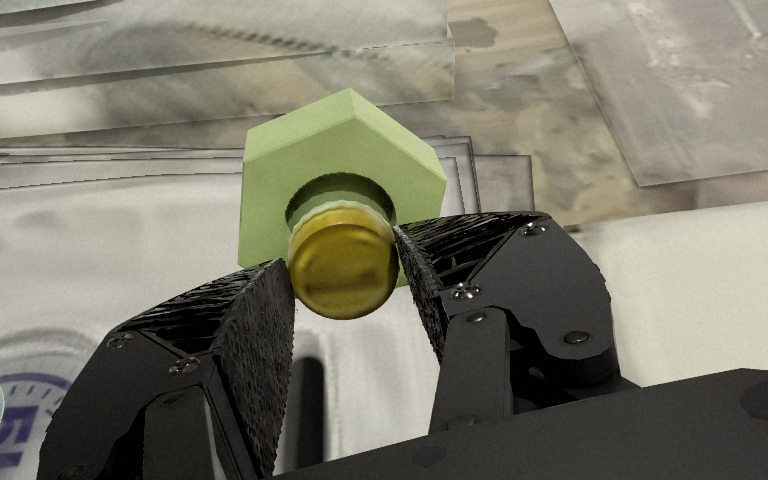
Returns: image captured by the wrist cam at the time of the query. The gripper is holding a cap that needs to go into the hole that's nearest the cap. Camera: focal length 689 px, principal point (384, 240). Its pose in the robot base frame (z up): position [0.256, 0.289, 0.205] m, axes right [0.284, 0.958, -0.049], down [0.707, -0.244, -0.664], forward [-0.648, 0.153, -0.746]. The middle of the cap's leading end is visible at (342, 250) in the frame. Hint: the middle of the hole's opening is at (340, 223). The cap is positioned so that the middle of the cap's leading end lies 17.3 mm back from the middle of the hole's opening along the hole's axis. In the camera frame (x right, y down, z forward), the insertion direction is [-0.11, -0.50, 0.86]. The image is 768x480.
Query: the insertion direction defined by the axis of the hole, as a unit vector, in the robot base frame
[-0.94, 0.15, -0.30]

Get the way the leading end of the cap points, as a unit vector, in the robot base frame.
[-0.90, 0.14, -0.40]

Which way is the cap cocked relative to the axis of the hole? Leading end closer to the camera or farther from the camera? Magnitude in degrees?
Farther, 6 degrees

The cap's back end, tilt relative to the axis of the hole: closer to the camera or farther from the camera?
Closer

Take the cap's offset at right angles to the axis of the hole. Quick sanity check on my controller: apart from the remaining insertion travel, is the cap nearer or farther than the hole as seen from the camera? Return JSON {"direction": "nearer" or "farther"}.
{"direction": "nearer"}

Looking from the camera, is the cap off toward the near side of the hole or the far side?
Near side

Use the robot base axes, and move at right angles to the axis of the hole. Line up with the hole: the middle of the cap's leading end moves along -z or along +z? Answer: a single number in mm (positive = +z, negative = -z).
-1.5

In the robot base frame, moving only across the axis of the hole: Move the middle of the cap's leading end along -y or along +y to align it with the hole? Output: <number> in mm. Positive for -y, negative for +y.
-0.3

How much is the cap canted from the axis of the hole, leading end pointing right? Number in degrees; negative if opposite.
0
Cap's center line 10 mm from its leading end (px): (344, 267)
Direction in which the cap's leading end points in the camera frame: [-0.10, -0.41, 0.91]
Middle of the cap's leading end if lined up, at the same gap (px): (344, 255)
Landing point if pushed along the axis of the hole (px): (338, 219)
